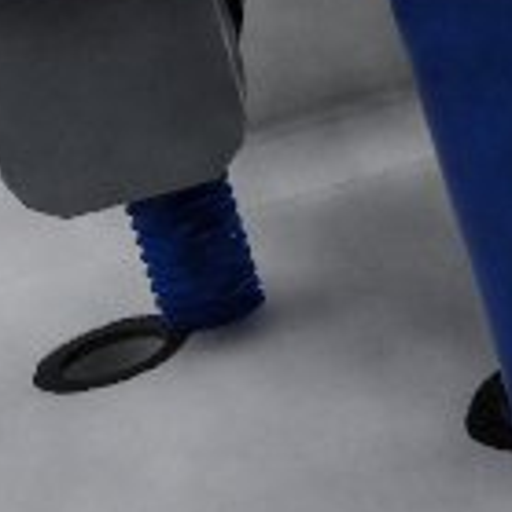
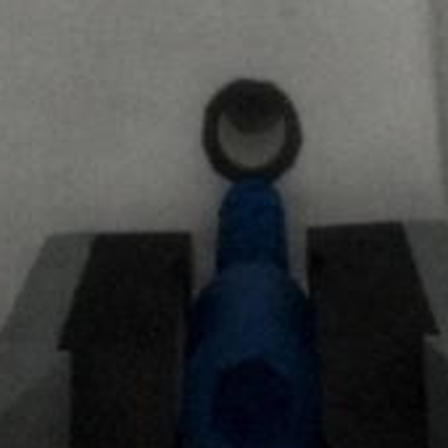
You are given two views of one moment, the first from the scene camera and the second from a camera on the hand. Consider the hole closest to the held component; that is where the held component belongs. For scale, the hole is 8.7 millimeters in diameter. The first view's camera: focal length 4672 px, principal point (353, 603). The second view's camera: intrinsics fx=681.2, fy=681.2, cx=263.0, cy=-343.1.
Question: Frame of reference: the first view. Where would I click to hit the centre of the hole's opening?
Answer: (111, 353)
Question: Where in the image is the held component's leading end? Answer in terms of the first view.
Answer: (213, 311)
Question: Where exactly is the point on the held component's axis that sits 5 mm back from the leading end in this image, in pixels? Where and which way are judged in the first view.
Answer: (194, 252)
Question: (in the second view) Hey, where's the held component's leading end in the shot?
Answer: (252, 212)
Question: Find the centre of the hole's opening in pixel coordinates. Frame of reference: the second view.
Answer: (251, 132)
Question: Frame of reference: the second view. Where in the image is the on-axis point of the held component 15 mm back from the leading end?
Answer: (251, 296)
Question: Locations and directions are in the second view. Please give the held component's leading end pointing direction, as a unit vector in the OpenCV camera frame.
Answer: [-0.01, 0.21, 0.98]
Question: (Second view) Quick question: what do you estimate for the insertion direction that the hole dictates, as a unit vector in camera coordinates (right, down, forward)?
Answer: [0.01, 0.22, 0.98]
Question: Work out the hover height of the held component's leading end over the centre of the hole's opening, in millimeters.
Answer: 1
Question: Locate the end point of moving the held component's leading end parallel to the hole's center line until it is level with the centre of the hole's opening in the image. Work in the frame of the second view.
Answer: (252, 207)
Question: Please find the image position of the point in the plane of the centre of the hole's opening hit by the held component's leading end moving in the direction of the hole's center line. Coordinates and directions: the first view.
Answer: (217, 323)
